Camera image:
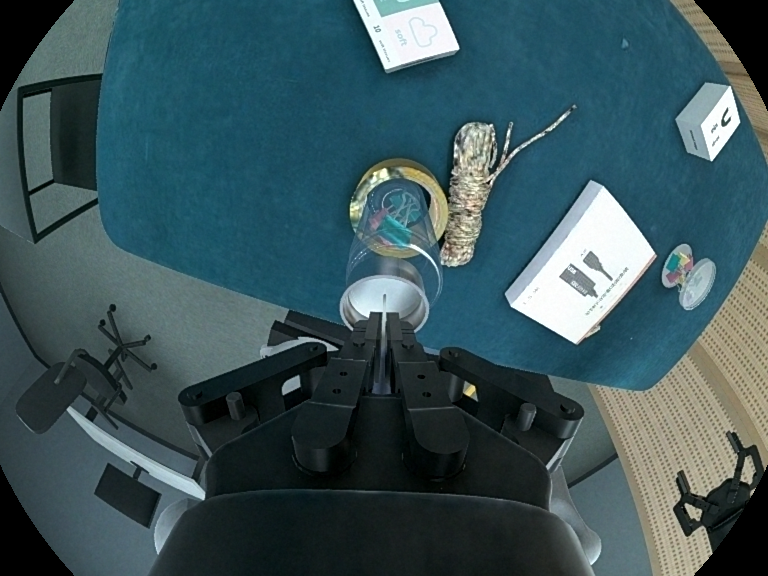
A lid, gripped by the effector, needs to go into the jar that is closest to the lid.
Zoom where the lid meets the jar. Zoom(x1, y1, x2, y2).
zoom(280, 180, 460, 360)
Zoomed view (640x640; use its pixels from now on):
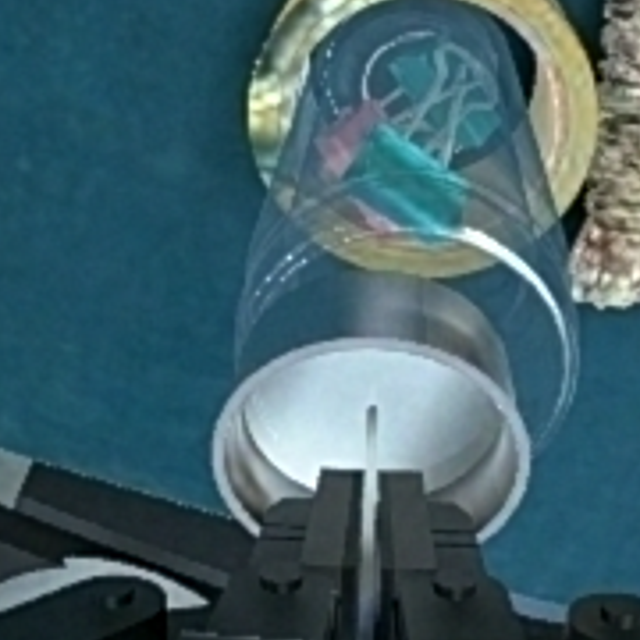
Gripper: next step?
Tilt the lid's tail end 5° toward the viewer, pivoting on its leading end. Move the lid 5.6 mm to the right. Then push it straight in.
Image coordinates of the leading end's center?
[373, 383]
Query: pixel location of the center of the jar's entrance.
[406, 374]
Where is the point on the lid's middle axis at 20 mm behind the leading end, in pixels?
[370, 461]
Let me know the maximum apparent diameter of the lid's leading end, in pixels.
271 px
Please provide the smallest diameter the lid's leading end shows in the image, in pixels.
212 px
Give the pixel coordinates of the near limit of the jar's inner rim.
[414, 234]
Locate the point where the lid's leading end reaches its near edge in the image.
[378, 268]
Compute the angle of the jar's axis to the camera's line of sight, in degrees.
33°
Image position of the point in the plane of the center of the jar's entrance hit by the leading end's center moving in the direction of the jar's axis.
[374, 375]
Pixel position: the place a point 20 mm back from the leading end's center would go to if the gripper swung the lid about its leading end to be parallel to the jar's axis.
[368, 453]
